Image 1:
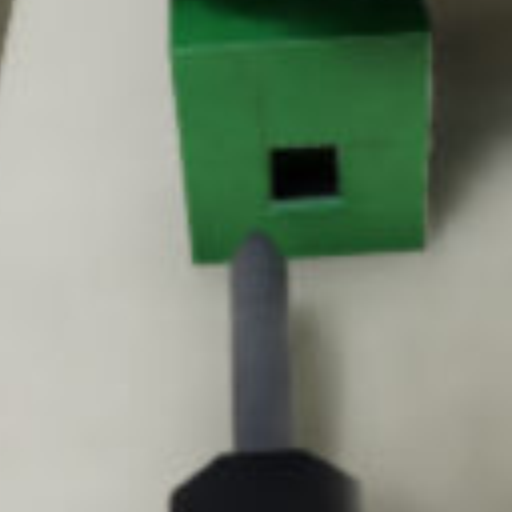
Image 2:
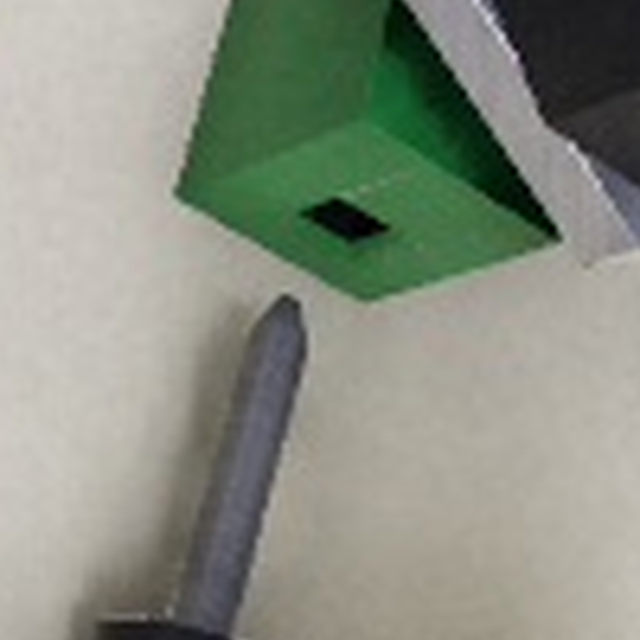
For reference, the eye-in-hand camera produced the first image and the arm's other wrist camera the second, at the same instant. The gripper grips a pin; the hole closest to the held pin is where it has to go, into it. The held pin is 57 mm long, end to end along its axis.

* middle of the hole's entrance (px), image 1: (305, 177)
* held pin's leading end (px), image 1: (257, 236)
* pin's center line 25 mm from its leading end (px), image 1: (266, 463)
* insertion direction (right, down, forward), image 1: [-0.01, -0.75, 0.66]
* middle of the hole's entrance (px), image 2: (344, 225)
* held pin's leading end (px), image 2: (289, 297)
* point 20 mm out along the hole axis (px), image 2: (288, 445)
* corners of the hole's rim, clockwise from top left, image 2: (292, 218), (339, 199), (396, 232), (348, 250)
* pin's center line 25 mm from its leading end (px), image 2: (209, 594)
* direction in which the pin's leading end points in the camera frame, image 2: [0.25, -0.83, 0.49]
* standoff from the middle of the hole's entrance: 9.4 mm
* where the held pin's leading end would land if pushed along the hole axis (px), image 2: (316, 196)
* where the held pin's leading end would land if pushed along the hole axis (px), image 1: (254, 165)
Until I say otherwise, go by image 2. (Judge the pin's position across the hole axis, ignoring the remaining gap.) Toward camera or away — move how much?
3.9 mm away from the camera.
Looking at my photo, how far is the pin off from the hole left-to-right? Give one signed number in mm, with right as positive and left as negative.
-2.8 mm
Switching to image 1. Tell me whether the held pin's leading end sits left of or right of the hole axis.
left
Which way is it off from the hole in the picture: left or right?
Left
